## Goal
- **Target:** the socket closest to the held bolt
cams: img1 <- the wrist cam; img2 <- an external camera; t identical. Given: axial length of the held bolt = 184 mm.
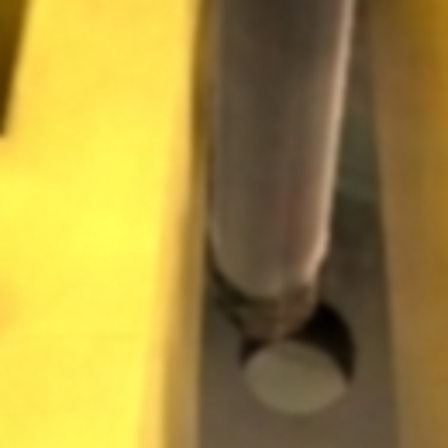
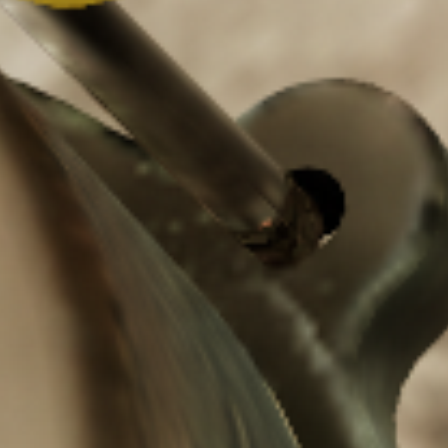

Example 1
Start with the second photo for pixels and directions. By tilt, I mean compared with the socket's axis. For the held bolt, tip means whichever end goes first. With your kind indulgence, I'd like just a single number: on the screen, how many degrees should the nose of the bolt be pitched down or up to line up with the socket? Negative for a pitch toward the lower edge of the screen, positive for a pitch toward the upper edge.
-2°
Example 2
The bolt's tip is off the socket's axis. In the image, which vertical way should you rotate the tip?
Down
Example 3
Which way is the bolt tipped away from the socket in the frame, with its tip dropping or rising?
rising
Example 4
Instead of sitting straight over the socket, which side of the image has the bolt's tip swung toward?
Right
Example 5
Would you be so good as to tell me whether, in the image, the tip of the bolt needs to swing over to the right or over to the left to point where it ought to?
It needs to swing 2° over to the left.
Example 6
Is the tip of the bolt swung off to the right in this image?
Yes.
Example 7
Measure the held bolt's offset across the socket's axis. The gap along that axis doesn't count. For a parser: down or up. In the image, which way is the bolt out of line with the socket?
down
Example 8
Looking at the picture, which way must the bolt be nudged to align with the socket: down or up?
Up
